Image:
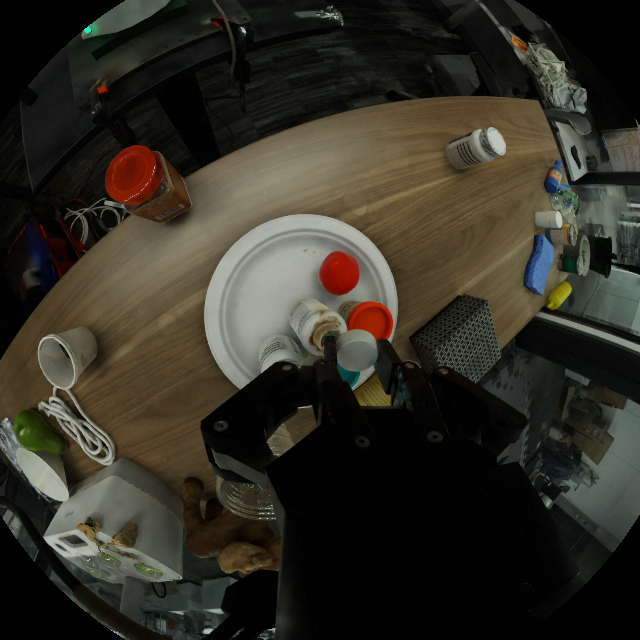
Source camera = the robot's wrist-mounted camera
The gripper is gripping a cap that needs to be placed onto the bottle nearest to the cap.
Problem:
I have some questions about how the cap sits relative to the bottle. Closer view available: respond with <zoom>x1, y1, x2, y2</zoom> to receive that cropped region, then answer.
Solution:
<zoom>290, 280, 390, 380</zoom>
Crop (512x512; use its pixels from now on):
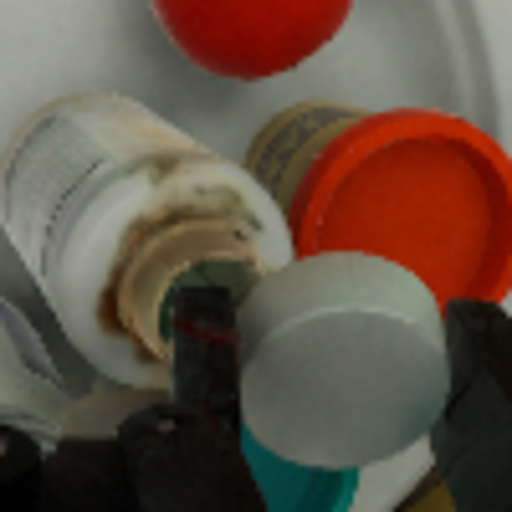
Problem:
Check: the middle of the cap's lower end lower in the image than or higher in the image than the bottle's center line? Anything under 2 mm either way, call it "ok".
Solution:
higher
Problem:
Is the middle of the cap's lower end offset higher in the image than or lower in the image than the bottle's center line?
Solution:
higher
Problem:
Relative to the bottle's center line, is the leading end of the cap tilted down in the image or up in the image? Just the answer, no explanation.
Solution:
up
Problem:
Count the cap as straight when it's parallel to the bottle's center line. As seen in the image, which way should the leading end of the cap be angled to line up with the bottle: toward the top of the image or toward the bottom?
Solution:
bottom
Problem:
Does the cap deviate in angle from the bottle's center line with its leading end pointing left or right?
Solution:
right
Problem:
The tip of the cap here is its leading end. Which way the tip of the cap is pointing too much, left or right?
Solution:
It points too much to the right.
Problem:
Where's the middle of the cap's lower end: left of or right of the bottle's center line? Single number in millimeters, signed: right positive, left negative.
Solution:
4
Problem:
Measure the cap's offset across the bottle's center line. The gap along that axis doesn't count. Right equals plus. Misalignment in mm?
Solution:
4 mm
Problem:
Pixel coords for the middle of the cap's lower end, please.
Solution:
[336, 336]
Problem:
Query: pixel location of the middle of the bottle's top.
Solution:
[217, 317]
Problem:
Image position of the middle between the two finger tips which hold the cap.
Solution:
[327, 355]
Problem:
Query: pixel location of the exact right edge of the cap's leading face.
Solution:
[438, 343]
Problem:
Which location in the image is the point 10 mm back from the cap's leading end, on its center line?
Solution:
[343, 387]
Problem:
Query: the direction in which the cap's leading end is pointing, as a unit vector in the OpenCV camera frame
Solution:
[0.02, -0.54, 0.84]
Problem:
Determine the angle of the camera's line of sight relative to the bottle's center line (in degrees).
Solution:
26
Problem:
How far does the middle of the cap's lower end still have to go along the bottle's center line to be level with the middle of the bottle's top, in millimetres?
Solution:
37 mm
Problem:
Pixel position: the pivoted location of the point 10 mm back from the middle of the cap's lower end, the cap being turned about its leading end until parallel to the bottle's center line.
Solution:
[367, 363]
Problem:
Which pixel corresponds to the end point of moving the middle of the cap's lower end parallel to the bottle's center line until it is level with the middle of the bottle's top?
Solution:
[245, 256]
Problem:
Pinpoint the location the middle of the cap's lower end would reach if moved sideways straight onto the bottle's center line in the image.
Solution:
[302, 408]
